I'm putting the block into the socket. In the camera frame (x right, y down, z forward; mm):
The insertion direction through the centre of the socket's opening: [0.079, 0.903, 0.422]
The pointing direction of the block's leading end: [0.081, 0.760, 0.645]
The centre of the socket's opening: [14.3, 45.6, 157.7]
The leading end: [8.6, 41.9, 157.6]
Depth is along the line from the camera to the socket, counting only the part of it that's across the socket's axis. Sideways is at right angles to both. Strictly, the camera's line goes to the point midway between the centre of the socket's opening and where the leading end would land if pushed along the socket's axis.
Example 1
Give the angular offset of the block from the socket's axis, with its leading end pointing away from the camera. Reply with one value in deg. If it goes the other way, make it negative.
15

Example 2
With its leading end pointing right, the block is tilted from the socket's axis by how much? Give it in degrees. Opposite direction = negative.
0

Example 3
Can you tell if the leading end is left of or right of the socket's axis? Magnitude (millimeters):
Left, 6 mm

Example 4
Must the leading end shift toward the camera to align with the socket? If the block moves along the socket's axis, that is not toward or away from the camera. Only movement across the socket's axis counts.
Yes
